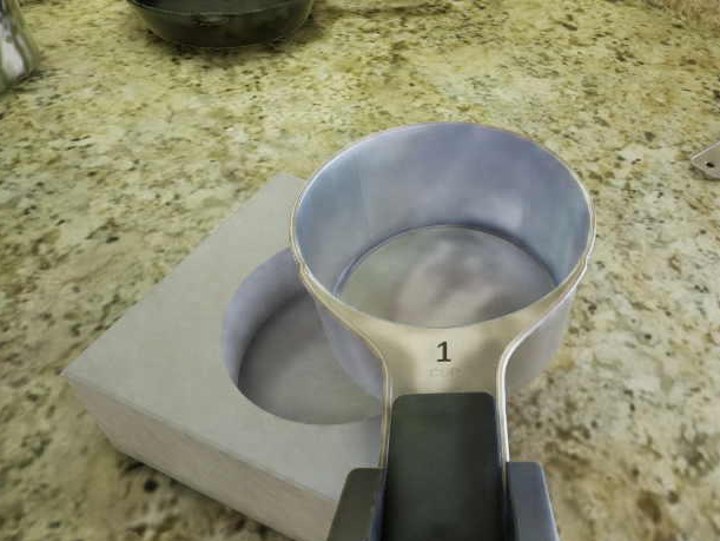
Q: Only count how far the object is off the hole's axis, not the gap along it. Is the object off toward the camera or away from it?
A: toward
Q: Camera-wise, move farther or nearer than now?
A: Farther
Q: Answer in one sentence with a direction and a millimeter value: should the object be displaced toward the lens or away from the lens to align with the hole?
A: It should be displaced 13.1 mm away from the lens.
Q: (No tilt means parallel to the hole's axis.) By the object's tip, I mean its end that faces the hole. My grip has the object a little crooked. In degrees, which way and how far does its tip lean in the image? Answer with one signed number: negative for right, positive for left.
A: -3°
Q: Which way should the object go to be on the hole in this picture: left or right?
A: left
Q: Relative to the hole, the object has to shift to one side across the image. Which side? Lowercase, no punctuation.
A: left
